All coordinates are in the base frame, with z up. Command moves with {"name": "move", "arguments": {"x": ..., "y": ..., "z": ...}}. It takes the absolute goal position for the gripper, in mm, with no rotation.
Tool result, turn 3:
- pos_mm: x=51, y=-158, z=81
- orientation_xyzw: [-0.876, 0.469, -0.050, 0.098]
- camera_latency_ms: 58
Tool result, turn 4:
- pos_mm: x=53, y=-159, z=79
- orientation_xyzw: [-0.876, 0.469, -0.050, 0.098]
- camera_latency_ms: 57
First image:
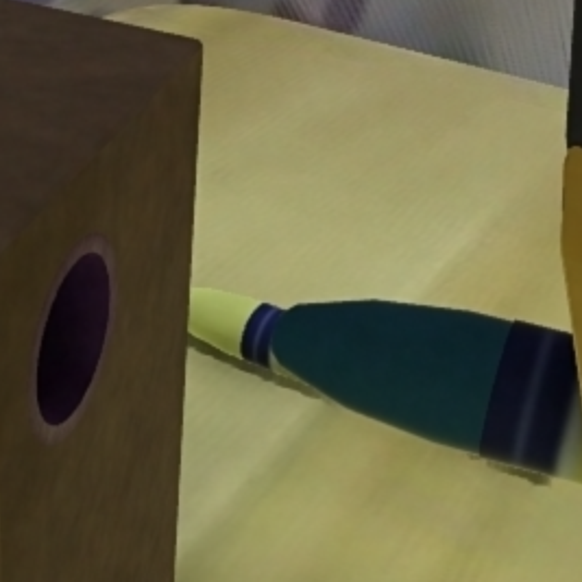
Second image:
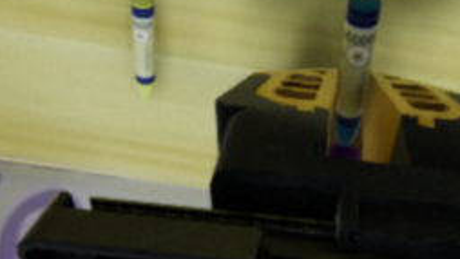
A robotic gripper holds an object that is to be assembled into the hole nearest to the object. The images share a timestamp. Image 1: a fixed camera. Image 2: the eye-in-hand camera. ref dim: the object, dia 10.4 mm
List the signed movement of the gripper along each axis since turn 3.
x=2, y=-1, z=-2

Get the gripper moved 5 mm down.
{"name": "move", "arguments": {"x": 53, "y": -159, "z": 74}}

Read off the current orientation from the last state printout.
[-0.876, 0.469, -0.050, 0.098]
